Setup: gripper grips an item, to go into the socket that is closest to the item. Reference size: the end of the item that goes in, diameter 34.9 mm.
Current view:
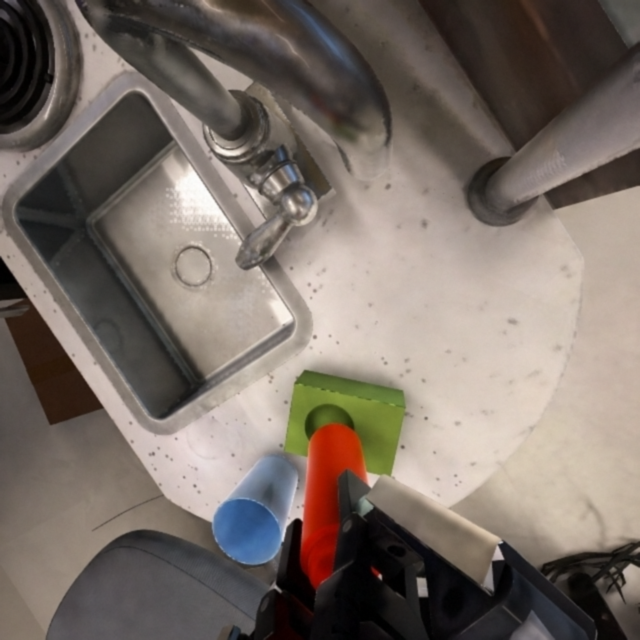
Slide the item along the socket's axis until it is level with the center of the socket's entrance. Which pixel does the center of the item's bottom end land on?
[338, 435]
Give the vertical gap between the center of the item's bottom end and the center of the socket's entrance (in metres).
0.017
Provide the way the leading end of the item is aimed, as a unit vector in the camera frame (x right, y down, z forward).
[0.00, -0.13, 0.99]
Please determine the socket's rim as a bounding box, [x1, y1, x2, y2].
[304, 403, 354, 452]
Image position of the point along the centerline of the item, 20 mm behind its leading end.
[336, 463]
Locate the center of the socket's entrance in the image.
[329, 428]
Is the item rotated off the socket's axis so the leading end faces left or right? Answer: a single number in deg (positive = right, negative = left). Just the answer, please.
-10
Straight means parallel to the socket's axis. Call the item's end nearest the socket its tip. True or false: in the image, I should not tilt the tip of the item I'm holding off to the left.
True
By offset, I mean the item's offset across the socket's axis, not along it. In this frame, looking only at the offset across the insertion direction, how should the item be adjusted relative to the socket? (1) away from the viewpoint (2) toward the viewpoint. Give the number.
2
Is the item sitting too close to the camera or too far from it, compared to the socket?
Too far
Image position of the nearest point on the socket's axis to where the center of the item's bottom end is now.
[325, 439]
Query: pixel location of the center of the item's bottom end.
[334, 447]
